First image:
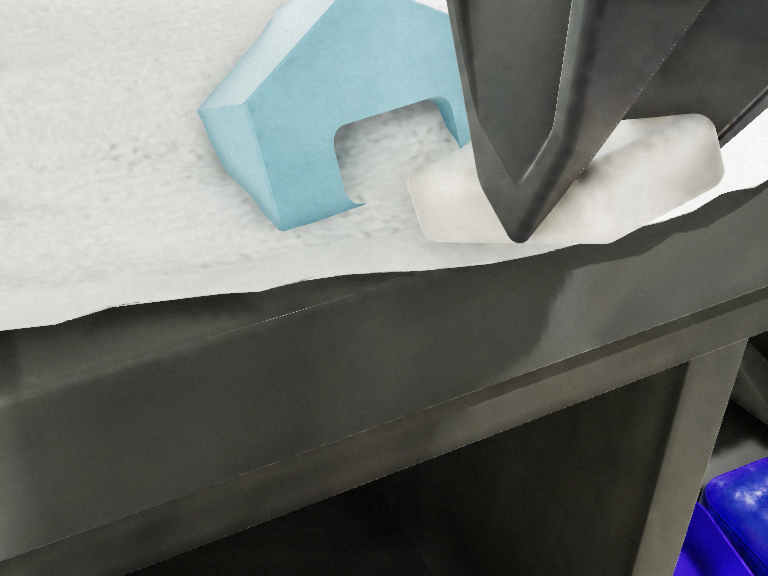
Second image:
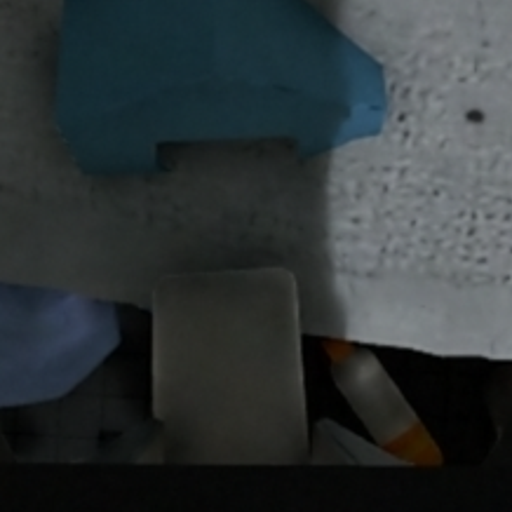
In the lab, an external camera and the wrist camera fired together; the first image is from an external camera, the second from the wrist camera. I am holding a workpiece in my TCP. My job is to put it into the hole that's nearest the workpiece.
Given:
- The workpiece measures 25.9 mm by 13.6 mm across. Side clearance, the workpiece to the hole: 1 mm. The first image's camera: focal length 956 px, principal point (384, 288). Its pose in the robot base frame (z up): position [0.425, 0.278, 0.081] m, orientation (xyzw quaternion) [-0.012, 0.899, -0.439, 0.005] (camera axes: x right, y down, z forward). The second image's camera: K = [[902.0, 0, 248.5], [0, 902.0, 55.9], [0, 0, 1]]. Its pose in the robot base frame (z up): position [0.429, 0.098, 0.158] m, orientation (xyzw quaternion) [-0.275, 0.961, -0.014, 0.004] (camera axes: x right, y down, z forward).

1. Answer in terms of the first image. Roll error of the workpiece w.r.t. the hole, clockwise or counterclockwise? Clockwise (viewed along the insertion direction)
Counterclockwise
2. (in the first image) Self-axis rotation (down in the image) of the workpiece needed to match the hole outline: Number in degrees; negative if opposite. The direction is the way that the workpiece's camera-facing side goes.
-3.5
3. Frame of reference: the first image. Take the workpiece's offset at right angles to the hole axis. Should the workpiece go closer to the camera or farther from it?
Closer
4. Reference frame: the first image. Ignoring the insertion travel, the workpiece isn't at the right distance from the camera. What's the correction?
Bring it closer to the camera.
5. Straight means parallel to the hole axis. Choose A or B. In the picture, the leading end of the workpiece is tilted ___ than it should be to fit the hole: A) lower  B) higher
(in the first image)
A
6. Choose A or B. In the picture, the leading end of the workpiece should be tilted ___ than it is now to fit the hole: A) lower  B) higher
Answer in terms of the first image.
B
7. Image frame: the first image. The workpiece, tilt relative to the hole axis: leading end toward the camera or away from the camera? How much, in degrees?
Toward, 0.6 deg
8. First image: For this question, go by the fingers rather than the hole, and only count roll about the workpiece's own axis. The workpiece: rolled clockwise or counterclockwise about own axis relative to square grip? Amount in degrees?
Counterclockwise, 6.1 deg
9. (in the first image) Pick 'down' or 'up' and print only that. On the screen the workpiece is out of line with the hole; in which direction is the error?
down
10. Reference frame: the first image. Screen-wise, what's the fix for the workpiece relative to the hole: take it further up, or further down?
Take it further up on the screen.
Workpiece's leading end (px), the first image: (465, 183)
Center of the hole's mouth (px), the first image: (399, 149)
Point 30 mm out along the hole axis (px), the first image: (487, 147)
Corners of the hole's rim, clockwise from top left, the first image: (328, 129), (448, 92), (465, 167), (349, 208)
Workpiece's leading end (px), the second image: (225, 277)
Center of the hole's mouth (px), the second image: (225, 154)
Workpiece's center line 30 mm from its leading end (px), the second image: (233, 454)
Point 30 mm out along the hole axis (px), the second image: (229, 315)
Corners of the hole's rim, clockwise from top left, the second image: (146, 142), (300, 135), (298, 166), (156, 172)
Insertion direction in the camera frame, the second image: [-0.03, -0.88, 0.47]
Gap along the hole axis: 22 mm
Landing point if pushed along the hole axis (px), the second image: (223, 167)
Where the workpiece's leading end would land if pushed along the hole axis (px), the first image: (404, 181)
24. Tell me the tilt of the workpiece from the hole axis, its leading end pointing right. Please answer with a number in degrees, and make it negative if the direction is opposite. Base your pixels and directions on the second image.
-1.2
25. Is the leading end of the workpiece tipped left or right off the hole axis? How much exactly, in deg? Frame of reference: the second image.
Left, 1.2 deg
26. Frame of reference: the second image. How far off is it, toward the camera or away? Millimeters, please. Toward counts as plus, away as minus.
-6 mm
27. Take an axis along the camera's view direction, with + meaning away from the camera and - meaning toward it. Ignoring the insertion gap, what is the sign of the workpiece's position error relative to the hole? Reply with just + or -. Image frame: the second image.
+
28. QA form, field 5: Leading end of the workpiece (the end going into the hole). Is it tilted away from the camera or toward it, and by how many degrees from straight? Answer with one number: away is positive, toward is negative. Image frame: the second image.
2.2°
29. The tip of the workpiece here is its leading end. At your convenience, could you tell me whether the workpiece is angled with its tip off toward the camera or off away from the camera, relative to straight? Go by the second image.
Away
